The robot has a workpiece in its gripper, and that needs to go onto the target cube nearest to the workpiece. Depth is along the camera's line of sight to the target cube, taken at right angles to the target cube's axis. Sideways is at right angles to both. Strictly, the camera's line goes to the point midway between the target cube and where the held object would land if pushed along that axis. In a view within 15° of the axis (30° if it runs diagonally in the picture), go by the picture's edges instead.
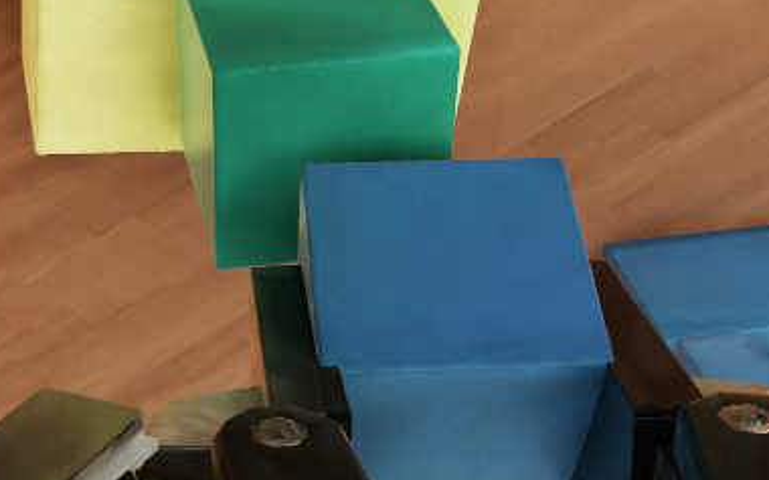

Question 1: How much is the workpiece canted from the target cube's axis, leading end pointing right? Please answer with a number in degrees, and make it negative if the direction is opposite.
12
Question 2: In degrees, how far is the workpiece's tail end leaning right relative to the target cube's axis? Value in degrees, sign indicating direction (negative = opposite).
-12
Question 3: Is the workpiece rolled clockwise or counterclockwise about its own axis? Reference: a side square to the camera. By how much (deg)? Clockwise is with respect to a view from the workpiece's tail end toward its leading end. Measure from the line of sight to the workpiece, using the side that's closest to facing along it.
11° clockwise
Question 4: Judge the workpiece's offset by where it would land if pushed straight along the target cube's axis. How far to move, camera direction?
9 mm toward the camera.
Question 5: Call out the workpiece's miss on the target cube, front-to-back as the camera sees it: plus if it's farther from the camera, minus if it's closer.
+9 mm
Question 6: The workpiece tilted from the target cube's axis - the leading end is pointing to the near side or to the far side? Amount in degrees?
7° to the near side
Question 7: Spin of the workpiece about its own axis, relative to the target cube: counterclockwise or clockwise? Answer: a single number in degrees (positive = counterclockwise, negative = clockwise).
1
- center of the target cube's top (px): (335, 165)
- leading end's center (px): (419, 248)
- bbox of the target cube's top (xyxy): [211, 46, 465, 274]
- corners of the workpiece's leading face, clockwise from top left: (301, 161), (564, 153), (524, 324), (292, 330)
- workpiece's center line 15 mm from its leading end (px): (436, 349)
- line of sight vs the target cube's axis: 37°
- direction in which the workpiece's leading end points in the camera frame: [-0.02, -0.74, 0.67]
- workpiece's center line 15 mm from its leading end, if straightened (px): (458, 329)
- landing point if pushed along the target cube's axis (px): (398, 203)
